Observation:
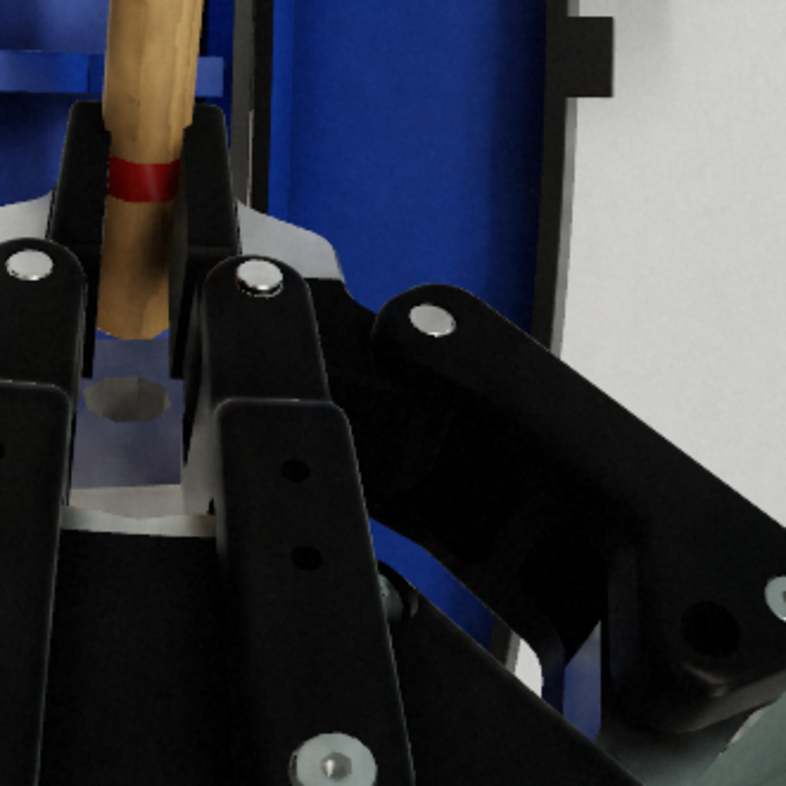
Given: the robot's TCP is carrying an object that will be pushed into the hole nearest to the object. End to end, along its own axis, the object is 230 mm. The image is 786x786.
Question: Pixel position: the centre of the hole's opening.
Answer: (127, 398)
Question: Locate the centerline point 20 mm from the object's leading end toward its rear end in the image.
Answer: (139, 204)
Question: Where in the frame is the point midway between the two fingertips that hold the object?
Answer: (142, 160)
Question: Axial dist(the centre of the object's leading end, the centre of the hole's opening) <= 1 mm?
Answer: no
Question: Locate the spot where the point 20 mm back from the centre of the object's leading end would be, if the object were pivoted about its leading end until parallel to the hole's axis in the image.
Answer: (138, 200)
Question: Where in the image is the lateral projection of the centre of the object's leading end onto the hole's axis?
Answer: (130, 334)
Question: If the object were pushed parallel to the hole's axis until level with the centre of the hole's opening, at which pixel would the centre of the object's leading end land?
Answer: (127, 384)
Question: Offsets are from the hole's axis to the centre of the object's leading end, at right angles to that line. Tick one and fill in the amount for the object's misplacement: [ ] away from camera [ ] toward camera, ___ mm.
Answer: Away from camera, 4.2 mm
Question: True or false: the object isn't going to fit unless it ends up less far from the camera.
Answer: True
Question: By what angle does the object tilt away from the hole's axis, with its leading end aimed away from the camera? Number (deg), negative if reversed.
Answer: 4
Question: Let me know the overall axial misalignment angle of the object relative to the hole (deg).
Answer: 4
